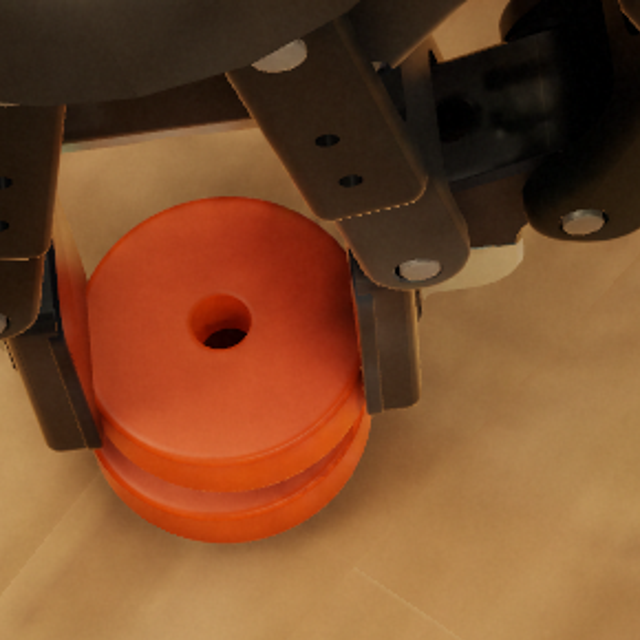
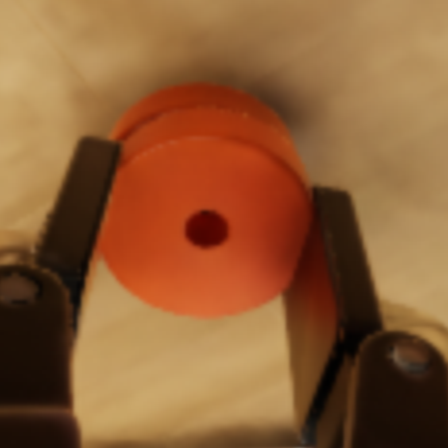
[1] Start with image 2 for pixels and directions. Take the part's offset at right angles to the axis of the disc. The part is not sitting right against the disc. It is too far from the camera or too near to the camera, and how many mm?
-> Too near to the camera, by 1.6 mm.

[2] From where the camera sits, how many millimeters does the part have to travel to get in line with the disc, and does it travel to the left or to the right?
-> 1.6 mm, to the left

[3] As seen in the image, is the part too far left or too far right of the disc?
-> Too far right
